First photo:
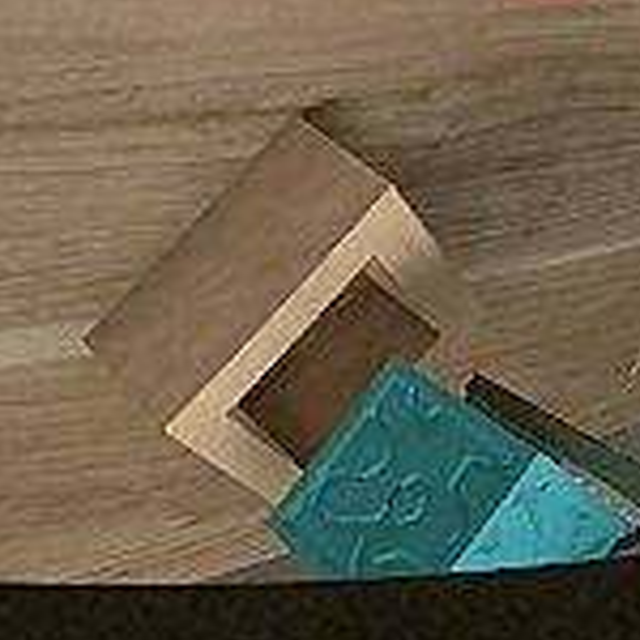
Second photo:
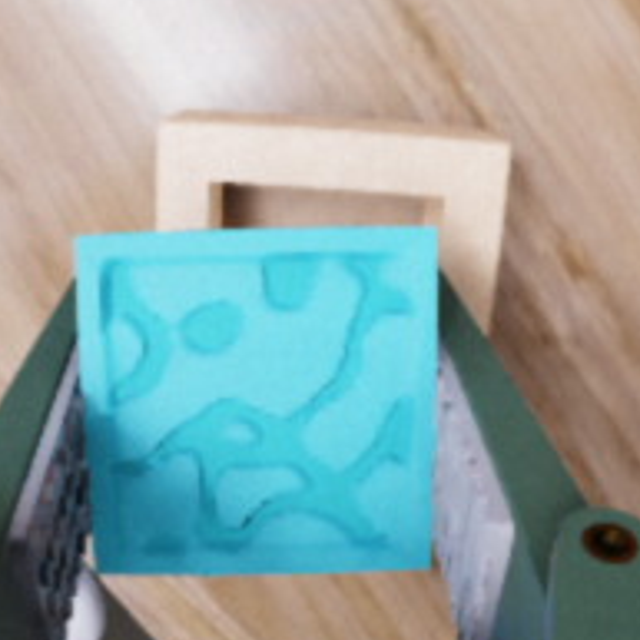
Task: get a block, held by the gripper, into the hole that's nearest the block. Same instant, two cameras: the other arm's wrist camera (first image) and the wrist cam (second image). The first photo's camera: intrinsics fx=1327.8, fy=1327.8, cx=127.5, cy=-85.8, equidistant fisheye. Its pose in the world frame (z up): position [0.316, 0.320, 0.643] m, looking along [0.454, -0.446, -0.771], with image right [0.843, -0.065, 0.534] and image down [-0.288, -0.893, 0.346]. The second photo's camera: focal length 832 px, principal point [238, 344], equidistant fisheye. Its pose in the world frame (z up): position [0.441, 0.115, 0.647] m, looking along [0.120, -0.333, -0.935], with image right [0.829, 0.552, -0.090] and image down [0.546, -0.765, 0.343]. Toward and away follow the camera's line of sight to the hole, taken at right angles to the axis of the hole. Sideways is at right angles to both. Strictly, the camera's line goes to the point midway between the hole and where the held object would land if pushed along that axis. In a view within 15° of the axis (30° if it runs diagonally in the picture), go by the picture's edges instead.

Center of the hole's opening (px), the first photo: [341, 372]
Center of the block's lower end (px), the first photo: [385, 475]
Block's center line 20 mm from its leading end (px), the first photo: [436, 515]
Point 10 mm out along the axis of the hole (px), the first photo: [366, 394]
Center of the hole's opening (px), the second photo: [319, 301]
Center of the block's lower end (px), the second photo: [259, 354]
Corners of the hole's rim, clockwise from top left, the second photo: [208, 181], [445, 197], [420, 413], [202, 399]
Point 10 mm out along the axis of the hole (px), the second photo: [319, 315]
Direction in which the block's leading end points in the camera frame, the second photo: [0.02, -0.14, 0.99]
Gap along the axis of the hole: 28.0 mm
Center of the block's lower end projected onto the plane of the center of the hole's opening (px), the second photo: [267, 311]
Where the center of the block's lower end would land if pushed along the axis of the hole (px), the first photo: [314, 410]
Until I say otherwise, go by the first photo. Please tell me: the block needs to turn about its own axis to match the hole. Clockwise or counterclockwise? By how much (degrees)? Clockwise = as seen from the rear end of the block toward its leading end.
4° clockwise
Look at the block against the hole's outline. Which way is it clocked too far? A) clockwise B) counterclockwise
B
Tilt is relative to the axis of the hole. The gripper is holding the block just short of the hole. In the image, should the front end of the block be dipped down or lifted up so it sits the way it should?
up
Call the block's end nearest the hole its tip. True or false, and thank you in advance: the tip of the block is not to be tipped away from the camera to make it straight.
True
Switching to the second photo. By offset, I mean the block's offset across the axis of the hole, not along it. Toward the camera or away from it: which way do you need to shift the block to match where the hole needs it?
Toward
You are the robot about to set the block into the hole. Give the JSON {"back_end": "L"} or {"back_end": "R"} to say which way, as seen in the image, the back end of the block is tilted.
{"back_end": "R"}
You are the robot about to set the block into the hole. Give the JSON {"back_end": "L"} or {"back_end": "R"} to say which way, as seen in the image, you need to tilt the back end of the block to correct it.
{"back_end": "L"}
